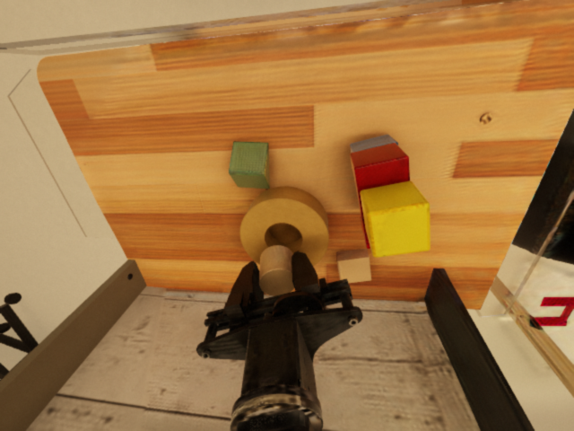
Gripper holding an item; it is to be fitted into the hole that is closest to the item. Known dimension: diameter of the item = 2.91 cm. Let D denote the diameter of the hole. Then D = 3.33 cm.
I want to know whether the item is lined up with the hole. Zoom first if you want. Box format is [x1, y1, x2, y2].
[210, 210, 310, 310]
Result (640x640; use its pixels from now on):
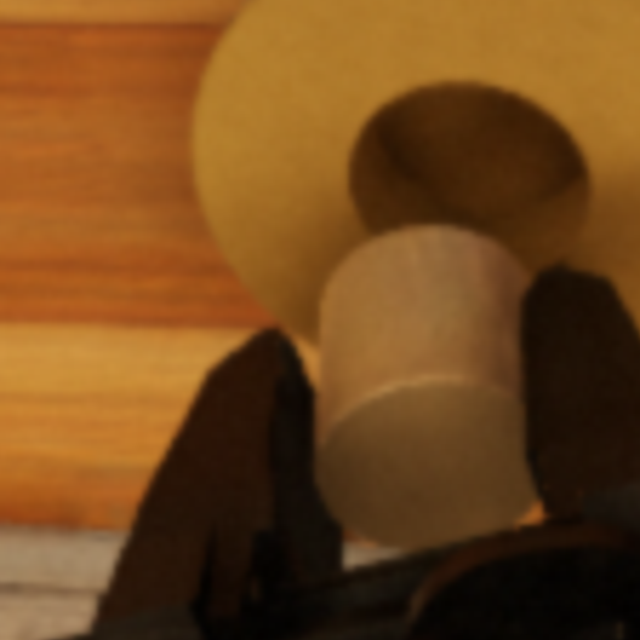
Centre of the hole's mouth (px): (468, 187)
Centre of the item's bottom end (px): (429, 308)
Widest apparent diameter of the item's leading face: 214 px
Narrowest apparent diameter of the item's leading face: 164 px
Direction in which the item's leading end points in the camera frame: [-0.06, -0.52, 0.85]
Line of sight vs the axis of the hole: 36 degrees
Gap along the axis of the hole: 8.4 mm
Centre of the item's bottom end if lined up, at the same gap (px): (460, 225)
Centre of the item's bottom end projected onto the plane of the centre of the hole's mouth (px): (438, 270)
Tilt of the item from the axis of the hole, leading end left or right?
Left
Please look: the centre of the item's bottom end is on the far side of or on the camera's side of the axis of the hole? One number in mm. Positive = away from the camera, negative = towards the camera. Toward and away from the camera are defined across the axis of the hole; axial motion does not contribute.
14.9
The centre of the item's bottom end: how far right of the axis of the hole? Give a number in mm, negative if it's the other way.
-1.4
